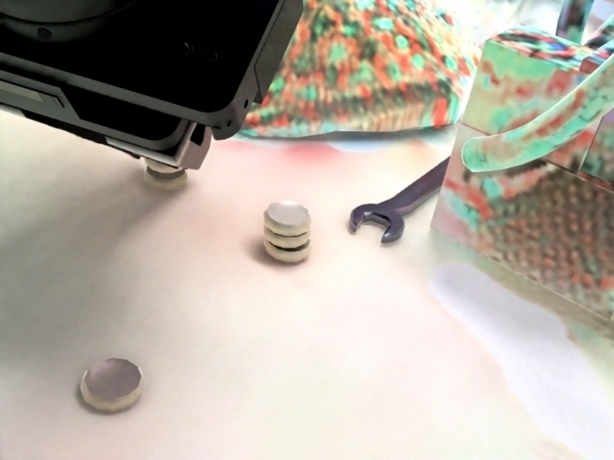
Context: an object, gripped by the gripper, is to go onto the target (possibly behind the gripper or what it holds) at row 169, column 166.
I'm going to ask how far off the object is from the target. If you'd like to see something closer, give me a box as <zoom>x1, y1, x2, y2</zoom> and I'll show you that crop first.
<zoom>120, 110, 220, 210</zoom>
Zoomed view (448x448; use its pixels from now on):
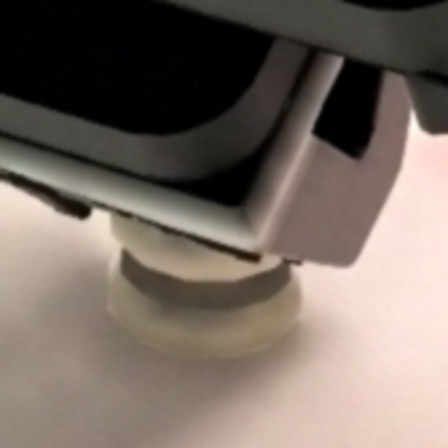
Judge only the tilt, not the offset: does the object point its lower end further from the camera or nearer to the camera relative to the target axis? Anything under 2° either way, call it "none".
Further
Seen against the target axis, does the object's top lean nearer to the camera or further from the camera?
Nearer
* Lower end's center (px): (208, 230)
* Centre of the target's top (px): (206, 265)
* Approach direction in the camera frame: [-0.14, 0.80, 0.58]
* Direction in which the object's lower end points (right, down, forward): [-0.12, 0.77, 0.63]
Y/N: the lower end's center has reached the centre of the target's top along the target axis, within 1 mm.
No
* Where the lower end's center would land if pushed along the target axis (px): (207, 263)
